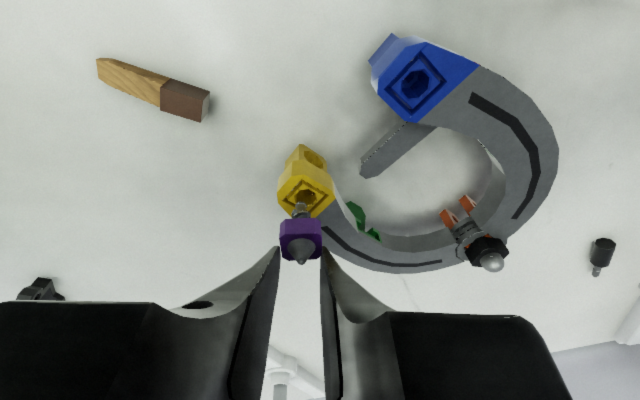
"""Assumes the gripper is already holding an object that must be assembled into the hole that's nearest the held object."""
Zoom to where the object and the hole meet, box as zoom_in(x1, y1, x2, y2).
zoom_in(240, 170, 340, 270)
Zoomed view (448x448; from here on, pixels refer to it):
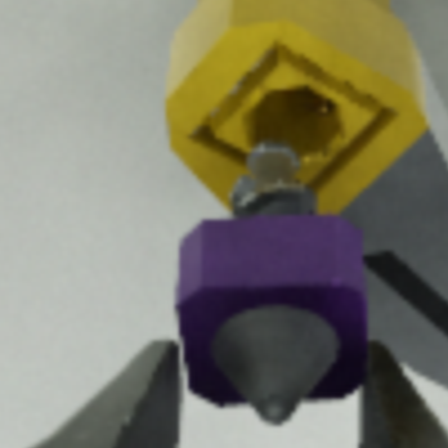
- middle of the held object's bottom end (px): (273, 150)
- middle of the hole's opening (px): (294, 126)
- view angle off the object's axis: 41 degrees
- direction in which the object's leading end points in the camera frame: [-0.06, -0.65, 0.76]
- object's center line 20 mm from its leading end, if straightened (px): (270, 258)
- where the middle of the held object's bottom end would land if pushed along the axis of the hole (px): (273, 143)
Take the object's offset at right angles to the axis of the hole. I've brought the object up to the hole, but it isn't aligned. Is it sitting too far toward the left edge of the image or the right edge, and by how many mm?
The left edge, 3 mm
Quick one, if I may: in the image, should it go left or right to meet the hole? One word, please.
right
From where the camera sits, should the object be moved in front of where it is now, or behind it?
in front
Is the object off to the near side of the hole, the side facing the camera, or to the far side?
far
